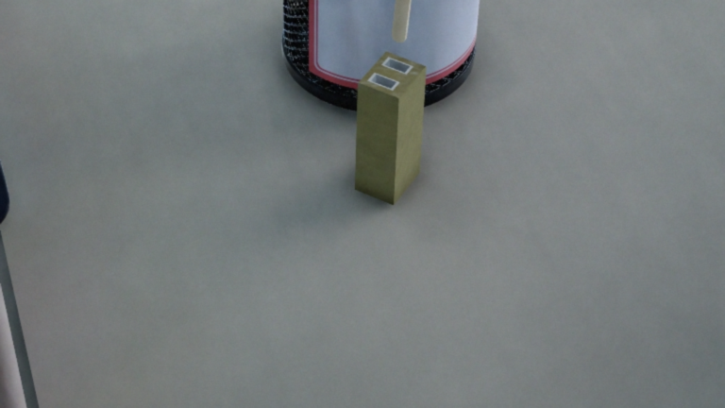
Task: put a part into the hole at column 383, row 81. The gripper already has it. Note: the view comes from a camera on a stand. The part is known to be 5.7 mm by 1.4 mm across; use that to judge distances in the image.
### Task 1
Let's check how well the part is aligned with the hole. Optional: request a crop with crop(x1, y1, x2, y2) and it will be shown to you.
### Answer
crop(340, 0, 490, 150)
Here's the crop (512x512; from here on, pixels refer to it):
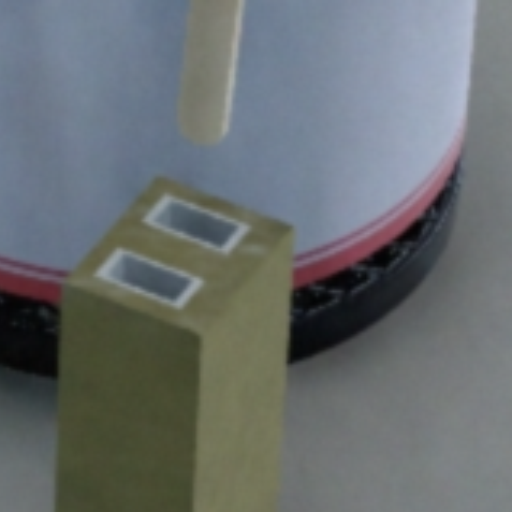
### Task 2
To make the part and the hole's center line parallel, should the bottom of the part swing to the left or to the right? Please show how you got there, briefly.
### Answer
Bottom at (199,143)
10 mm back along its center line: (209,65)
If it were straight, that would be at (203,70)
The difference has a component of 5.5 px to the right
At about 9.21 px/mm, that's 5.5 / 9.21 = 0.6 mm
Its upper end leans asin(0.6 / 10) = 3° that way, so its bottom points to the left
Answer: Right
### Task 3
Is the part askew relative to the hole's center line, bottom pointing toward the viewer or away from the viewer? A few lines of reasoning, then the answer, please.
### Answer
If it were straight, the part would be seen about 51° from end-on
It's seen about 58° from end-on
Its upper end leans 58 - 51 = 7° away from the viewer, so its bottom points toward the viewer
Answer: Toward
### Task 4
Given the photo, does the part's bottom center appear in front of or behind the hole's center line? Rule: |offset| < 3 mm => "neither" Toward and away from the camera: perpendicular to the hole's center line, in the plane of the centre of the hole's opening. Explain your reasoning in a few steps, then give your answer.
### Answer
Bottom at (199,143), hole at (149,277)
Gap along the axis ≈ 8.6 mm
Pushed straight in, it lands at (196,204)
Its miss has a component of 75.9 px away from the viewer
Scale that way ≈ 5.84 px/mm
Offset = 75.9 / 5.84 = 13.0 mm
Answer: Behind
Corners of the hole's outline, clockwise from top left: (124,253), (193,280), (174,302), (104,275)
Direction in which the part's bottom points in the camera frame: [-0.09, 0.79, 0.61]
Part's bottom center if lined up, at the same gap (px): (151,216)
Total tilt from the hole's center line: 8°
